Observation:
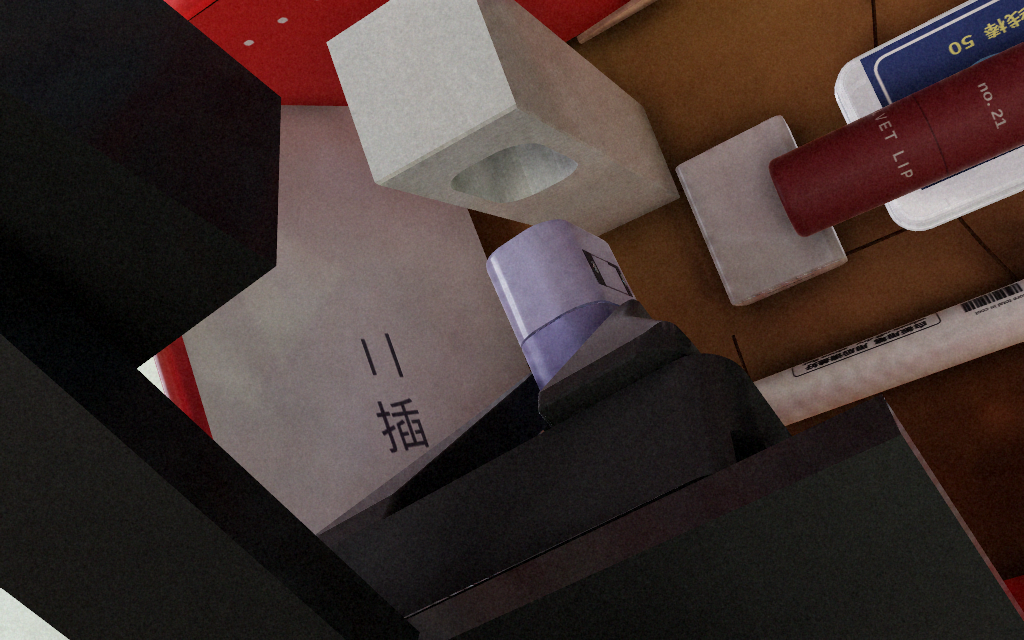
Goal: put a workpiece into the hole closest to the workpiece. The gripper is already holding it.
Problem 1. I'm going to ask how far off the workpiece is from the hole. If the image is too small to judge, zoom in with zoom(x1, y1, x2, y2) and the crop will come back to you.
zoom(350, 40, 680, 370)
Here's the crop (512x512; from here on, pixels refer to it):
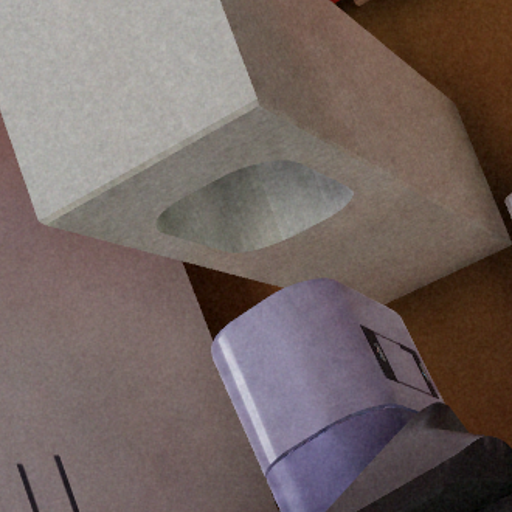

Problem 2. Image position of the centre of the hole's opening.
(259, 209)

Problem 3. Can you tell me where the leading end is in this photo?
(308, 331)

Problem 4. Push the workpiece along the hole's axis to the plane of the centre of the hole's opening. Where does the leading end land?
(261, 209)

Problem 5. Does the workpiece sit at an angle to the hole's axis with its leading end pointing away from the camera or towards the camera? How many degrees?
Away, 10°

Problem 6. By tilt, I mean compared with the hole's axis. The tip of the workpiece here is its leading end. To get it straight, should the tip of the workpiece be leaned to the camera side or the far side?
Lean it 10° to the camera side.

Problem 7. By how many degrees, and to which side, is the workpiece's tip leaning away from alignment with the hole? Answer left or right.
4 degrees, left

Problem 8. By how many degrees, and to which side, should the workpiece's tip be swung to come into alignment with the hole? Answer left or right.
4 degrees, right

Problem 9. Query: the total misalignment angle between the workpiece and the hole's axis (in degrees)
11°
